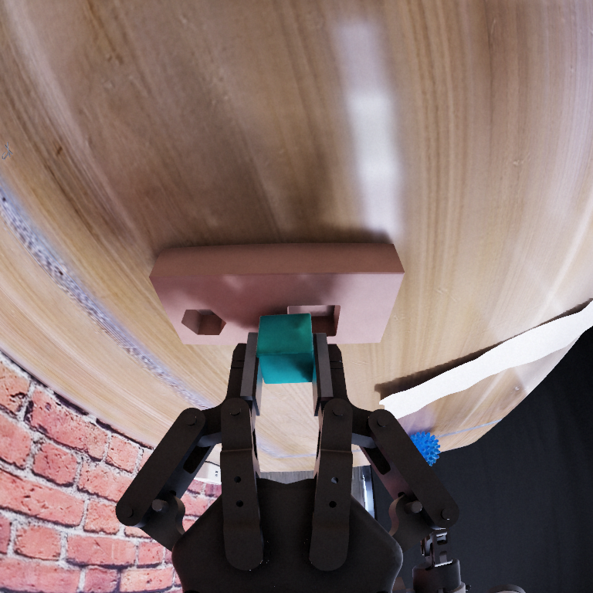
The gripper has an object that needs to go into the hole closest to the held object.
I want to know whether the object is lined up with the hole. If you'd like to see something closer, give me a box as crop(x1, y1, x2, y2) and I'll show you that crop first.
crop(170, 250, 380, 460)
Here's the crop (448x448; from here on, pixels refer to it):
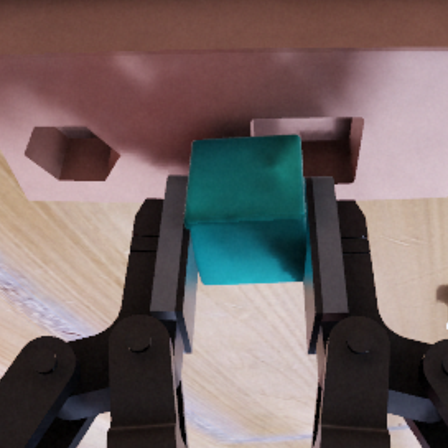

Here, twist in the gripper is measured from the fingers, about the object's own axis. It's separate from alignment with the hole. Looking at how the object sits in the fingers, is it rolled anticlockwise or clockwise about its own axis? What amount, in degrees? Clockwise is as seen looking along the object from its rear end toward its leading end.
Anticlockwise, 5 deg

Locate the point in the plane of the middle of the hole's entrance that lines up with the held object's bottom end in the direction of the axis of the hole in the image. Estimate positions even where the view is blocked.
[250, 159]

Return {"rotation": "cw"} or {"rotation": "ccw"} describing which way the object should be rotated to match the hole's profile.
{"rotation": "cw"}

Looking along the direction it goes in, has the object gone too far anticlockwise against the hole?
Yes

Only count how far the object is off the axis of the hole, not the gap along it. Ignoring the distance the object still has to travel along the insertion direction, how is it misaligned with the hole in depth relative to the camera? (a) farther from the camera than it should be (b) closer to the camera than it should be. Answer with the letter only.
a

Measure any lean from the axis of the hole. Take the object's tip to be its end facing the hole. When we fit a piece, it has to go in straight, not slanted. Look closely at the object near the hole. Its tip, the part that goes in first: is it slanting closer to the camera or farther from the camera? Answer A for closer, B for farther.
B

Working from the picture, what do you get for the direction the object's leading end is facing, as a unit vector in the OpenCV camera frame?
[-0.01, -0.66, 0.75]

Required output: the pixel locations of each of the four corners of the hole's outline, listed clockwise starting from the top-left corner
[250, 118], [365, 117], [354, 183], [253, 185]

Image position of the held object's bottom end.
[250, 171]

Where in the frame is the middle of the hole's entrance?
[306, 153]

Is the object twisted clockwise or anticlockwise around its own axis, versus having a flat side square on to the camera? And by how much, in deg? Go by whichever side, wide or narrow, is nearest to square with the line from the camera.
Anticlockwise, 6 deg
